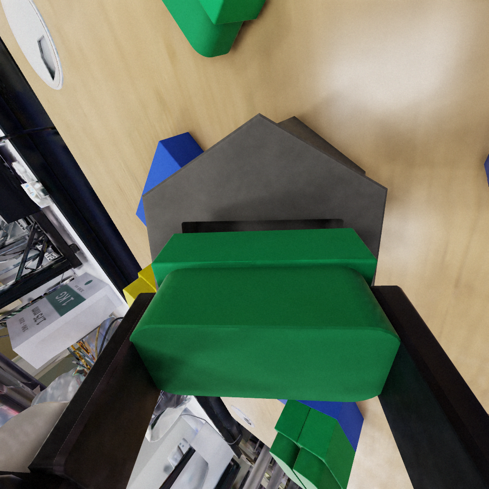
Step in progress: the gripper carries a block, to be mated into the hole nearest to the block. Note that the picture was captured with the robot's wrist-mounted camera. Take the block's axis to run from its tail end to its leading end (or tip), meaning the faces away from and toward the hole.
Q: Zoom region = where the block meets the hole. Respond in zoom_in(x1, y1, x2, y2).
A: zoom_in(150, 219, 420, 489)
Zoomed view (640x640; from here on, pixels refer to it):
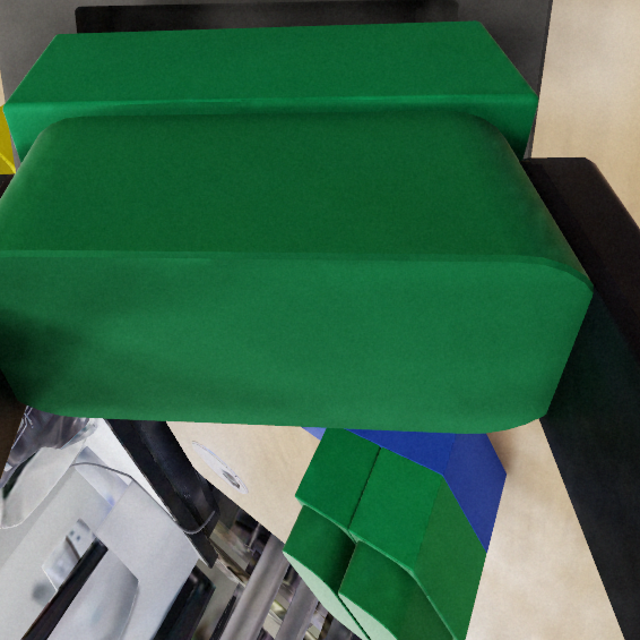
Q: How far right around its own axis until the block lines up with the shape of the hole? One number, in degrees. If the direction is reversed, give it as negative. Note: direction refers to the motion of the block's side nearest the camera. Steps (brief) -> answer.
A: Across its leading end, its midline runs from (74, 116) to (466, 110)
Matched to the hole, that would run from (73, 112) to (465, 114)
So it's rolled about 1° left
Answer: +1
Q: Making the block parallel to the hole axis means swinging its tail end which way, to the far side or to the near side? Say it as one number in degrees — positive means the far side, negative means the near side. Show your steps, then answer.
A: If it were straight, the block would be seen about 22° from end-on
It's seen about 36° from end-on
Its tail end leans 36 - 22 = 14° to the far side, so its leading end points to the near side
Answer: -14
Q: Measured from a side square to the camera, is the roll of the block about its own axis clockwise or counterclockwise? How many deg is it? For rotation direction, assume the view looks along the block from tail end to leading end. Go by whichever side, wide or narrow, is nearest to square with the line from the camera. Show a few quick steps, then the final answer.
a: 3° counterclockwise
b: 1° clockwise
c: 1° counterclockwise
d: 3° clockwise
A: Across its leading end, its midline runs from (74, 116) to (466, 110)
Square to the camera, that would run from (72, 109) to (464, 117)
So it's rolled about 3° counterclockwise
Answer: a
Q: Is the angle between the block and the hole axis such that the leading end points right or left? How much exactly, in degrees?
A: 1° right
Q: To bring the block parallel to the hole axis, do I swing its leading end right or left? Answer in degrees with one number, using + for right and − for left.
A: -1
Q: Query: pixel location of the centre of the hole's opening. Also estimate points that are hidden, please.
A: (263, 95)
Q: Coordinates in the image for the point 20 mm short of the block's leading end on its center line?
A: (261, 205)
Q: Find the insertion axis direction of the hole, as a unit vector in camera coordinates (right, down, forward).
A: [0.06, -0.27, 0.96]
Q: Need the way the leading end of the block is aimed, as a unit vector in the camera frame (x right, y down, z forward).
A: [0.07, -0.50, 0.86]
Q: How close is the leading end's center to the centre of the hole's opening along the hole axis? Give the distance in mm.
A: 9.6 mm
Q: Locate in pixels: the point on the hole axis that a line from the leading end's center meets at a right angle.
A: (263, 115)
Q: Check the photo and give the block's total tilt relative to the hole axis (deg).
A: 14
